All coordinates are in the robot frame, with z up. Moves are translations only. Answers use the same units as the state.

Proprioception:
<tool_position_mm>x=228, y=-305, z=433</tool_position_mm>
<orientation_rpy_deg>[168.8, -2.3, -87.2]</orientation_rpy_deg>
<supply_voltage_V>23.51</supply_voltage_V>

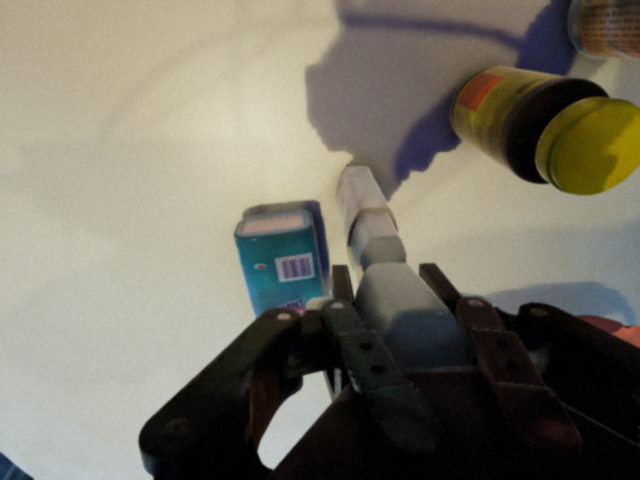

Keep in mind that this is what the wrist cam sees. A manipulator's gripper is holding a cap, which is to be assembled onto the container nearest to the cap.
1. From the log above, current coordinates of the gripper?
x=228, y=-305, z=433
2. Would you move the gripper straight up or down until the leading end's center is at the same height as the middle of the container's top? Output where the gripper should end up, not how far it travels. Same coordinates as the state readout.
x=228, y=-305, z=400
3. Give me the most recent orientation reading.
[168.8, -2.3, -87.2]
